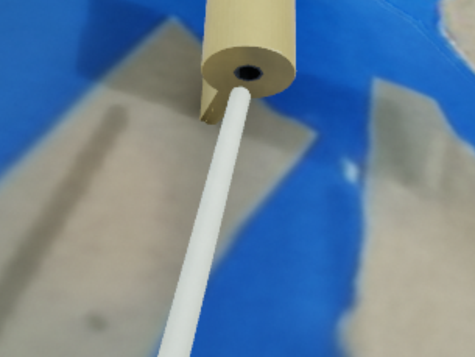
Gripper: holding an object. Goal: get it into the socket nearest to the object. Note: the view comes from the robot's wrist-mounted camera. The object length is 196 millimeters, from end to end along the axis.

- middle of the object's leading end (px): (241, 92)
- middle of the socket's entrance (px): (248, 73)
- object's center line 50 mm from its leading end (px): (207, 222)
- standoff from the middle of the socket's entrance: 0.72 cm
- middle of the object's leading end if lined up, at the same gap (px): (247, 92)
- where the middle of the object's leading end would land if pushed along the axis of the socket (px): (242, 73)
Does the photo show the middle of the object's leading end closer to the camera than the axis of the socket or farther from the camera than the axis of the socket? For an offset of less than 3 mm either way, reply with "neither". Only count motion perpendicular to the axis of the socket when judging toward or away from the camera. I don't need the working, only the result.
neither
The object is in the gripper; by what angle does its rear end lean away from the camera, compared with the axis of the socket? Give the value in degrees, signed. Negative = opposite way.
-13
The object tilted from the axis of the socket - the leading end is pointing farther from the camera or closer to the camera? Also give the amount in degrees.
farther, 13°
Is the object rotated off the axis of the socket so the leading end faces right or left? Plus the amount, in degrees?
right, 9°
